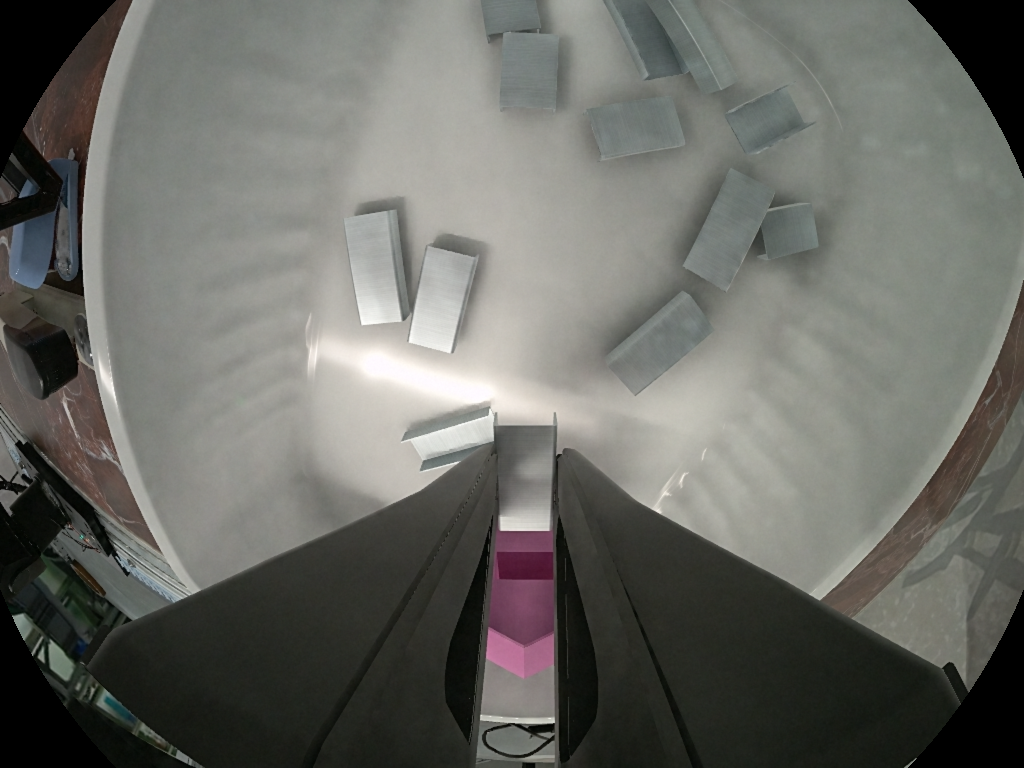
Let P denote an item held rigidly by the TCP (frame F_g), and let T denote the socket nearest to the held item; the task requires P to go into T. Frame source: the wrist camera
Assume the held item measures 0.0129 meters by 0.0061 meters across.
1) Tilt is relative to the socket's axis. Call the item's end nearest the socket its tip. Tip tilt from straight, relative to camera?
5° toward the camera.
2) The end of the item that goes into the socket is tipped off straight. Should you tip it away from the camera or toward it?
away
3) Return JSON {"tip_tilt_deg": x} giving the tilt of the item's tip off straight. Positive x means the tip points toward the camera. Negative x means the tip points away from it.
{"tip_tilt_deg": 5}
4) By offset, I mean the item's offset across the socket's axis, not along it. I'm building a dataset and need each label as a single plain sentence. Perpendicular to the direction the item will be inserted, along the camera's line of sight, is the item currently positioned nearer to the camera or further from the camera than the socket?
It is positioned further from the camera.
